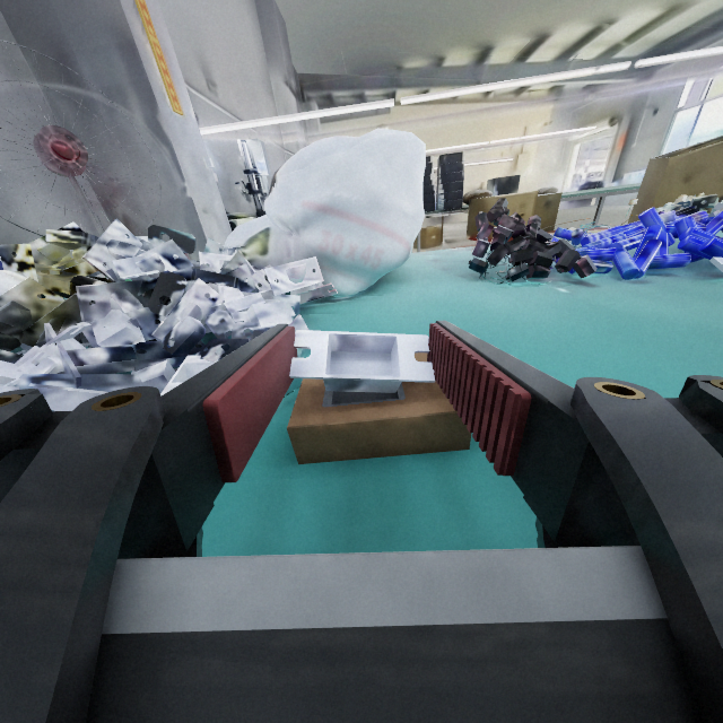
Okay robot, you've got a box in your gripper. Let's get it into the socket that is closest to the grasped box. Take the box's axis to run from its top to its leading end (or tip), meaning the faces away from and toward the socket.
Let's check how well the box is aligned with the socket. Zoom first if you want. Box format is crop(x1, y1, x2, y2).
crop(270, 290, 420, 440)
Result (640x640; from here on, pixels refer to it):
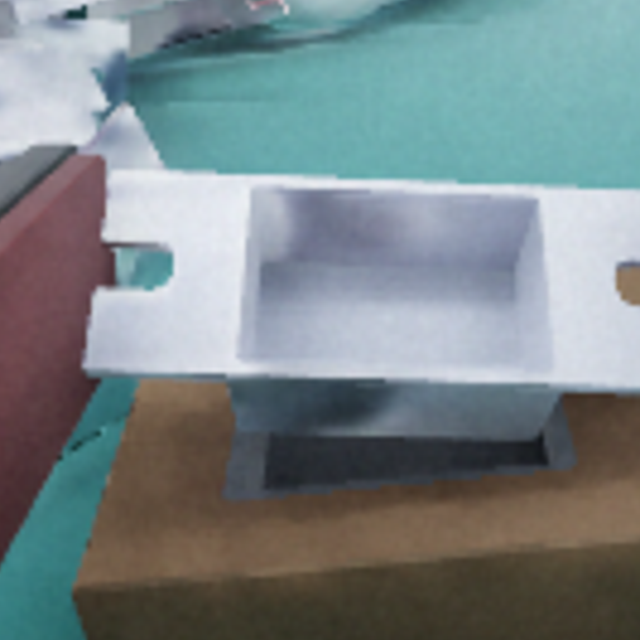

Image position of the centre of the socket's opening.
(396, 410)

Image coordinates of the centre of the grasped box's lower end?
(387, 347)

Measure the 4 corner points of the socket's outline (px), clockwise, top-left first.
(259, 366), (530, 339), (559, 461), (240, 492)

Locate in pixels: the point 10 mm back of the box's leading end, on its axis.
(393, 299)

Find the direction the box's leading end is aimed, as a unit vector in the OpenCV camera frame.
[-0.07, 0.55, 0.84]

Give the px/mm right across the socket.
8.5

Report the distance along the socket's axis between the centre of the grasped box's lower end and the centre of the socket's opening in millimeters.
9 mm

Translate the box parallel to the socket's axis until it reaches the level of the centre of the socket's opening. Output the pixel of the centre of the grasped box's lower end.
(396, 413)

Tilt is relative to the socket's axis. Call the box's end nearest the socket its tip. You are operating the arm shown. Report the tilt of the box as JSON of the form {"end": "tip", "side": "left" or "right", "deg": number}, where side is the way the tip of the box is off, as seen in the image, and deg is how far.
{"end": "tip", "side": "left", "deg": 8}

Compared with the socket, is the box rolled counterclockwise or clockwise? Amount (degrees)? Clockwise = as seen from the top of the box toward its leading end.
1° clockwise

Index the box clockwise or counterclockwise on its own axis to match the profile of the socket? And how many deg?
1° counterclockwise

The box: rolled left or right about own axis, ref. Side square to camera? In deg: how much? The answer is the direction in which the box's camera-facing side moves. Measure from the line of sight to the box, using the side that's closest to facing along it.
6° right

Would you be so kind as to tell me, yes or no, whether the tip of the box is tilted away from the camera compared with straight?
Yes

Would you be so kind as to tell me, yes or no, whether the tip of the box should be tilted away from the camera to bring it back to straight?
No
